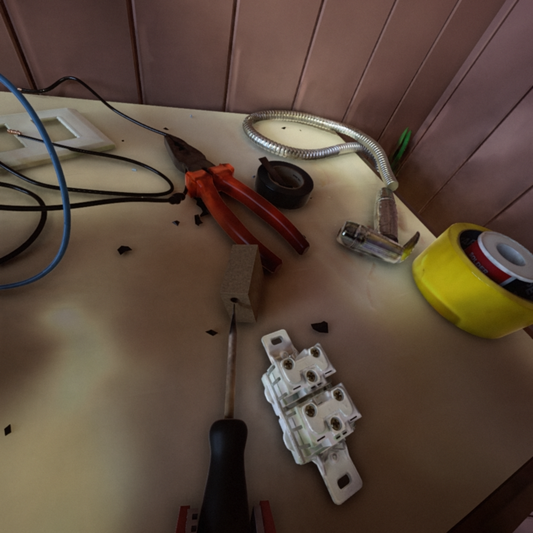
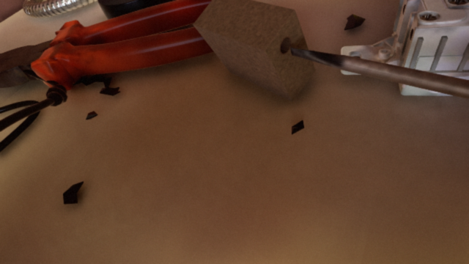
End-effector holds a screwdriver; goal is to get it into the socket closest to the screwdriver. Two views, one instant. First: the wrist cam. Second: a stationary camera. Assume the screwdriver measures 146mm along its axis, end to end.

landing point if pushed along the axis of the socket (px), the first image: [235, 301]
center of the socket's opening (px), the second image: [285, 45]
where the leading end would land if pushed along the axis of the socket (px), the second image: [286, 49]
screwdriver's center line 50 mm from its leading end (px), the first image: [230, 390]
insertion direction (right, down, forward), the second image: [-0.68, -0.44, 0.59]
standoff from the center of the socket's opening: 2.3 mm
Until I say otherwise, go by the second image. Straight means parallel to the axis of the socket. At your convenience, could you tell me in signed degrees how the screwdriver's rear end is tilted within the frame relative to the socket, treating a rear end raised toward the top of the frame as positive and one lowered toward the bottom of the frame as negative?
+6°
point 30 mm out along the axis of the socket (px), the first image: [224, 345]
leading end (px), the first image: [234, 305]
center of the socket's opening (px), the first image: [235, 300]
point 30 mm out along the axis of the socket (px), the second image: [363, 70]
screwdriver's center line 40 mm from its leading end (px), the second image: [412, 77]
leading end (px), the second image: [291, 51]
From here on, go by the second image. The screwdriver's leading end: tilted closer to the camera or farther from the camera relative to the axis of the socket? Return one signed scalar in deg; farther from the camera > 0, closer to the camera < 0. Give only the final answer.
-7
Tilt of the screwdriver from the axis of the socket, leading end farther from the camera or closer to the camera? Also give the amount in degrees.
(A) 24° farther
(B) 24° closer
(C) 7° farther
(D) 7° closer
D
